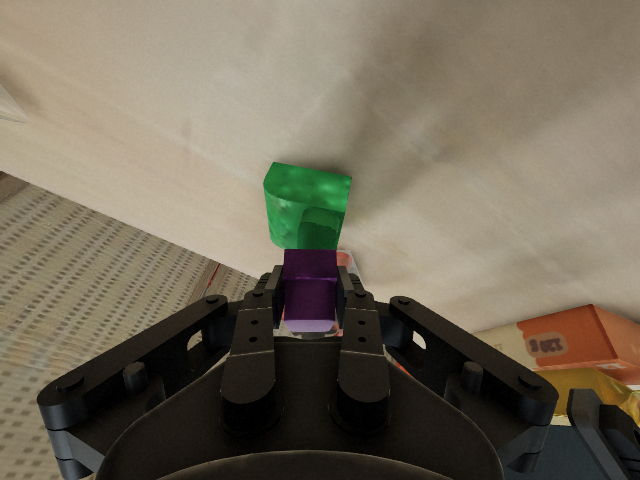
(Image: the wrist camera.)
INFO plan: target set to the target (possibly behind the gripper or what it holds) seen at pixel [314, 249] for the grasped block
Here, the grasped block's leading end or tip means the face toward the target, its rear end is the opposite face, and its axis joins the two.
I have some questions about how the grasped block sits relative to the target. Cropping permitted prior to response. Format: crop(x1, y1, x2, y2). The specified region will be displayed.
crop(220, 200, 420, 400)
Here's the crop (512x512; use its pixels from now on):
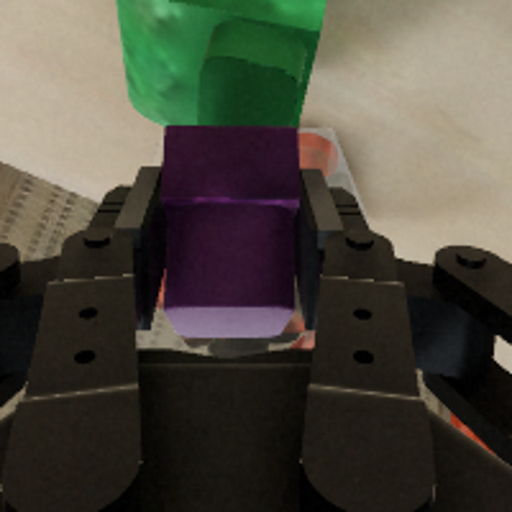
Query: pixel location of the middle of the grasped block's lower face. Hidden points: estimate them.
x=231, y=172
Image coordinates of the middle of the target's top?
x=243, y=126
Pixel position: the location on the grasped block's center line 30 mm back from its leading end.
x=229, y=286
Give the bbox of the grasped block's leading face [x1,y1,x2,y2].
[164, 124, 298, 206]
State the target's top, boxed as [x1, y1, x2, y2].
[196, 58, 298, 180]
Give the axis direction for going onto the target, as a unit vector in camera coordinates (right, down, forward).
[0.19, -0.78, 0.60]
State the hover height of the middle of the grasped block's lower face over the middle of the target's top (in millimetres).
17 mm
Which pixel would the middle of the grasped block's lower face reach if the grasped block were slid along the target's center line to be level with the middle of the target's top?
x=244, y=121
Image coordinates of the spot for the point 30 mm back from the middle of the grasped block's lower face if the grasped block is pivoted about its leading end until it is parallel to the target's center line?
x=204, y=277
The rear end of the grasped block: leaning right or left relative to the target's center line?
Right
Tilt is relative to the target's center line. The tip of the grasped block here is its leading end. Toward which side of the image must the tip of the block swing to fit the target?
Right
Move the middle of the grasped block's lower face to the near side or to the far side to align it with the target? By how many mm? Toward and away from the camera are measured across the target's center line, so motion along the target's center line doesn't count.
Far side, 3 mm
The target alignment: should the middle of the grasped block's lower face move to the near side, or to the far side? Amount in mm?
Far side, 3 mm
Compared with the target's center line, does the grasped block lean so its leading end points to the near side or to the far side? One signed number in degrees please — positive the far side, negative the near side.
-10
